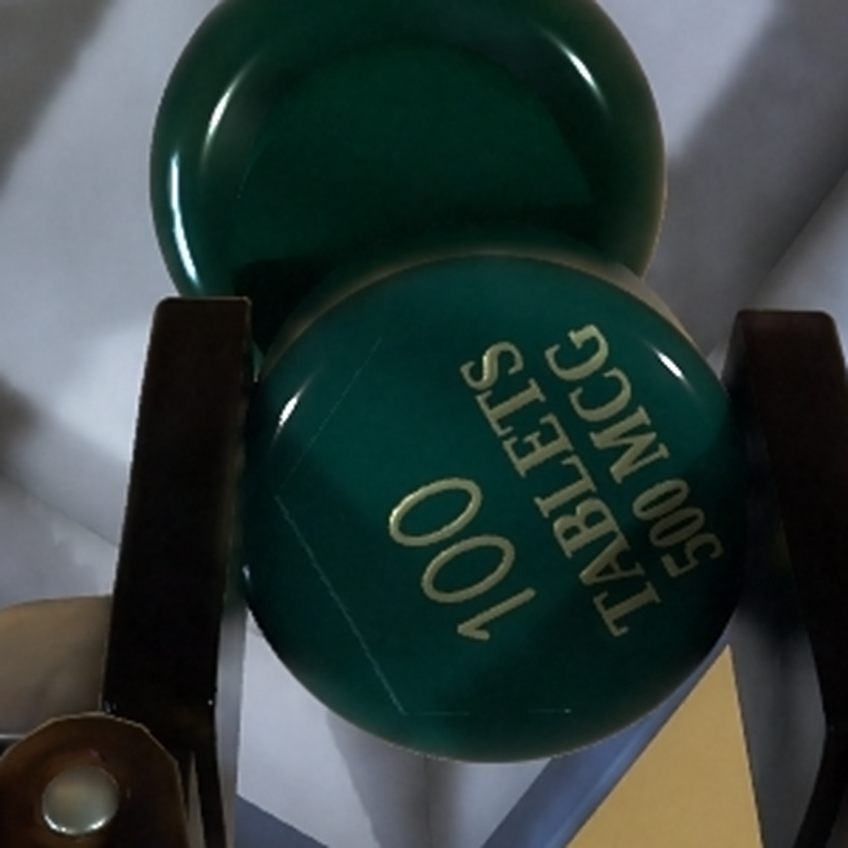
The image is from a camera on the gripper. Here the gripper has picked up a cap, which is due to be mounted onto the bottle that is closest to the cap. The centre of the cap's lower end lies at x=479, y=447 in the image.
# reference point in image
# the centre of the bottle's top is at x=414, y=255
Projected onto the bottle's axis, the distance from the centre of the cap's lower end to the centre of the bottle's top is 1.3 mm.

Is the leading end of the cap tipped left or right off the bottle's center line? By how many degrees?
0°
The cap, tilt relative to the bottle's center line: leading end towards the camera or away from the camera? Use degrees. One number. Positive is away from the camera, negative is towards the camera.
4
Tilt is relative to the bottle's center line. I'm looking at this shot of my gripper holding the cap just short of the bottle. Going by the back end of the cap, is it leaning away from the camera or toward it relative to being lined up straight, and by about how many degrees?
Toward the camera, 4°
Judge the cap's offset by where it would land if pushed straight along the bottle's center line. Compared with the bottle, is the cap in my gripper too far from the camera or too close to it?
It's too far from the camera.
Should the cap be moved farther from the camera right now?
No
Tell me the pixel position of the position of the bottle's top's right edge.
x=600, y=229
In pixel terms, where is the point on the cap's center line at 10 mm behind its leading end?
x=486, y=487
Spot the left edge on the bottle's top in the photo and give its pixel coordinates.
x=230, y=281
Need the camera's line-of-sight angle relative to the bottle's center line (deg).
16
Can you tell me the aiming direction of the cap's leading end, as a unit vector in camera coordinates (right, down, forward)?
[0.04, -0.12, 0.99]
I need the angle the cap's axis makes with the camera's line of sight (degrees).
18
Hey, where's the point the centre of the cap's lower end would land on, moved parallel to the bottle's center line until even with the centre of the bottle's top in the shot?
x=478, y=441
